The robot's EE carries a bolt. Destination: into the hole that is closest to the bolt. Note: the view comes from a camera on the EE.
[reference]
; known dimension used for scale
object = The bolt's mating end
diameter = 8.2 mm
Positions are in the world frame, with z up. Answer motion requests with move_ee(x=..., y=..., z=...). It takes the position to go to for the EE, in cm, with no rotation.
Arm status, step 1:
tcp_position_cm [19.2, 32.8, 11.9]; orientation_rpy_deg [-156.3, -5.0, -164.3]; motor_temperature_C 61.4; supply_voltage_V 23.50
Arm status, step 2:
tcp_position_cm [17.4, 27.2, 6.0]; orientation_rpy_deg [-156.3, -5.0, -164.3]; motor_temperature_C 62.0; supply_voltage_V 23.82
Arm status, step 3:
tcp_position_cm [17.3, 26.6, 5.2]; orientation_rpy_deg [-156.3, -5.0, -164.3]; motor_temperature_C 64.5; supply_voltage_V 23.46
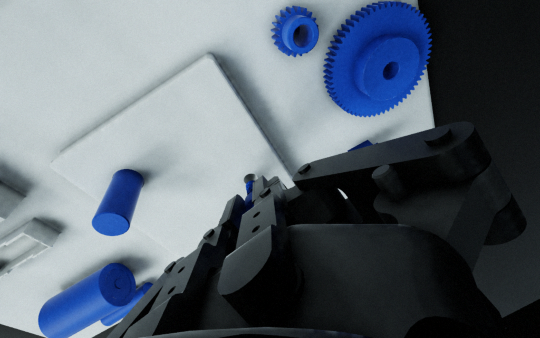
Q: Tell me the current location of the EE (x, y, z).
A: [17.3, 26.6, 5.2]
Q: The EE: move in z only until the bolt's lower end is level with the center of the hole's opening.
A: move_ee(x=17.3, y=26.6, z=4.6)
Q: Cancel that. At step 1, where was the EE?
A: [19.2, 32.8, 11.9]
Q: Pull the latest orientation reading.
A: [-156.3, -5.0, -164.3]
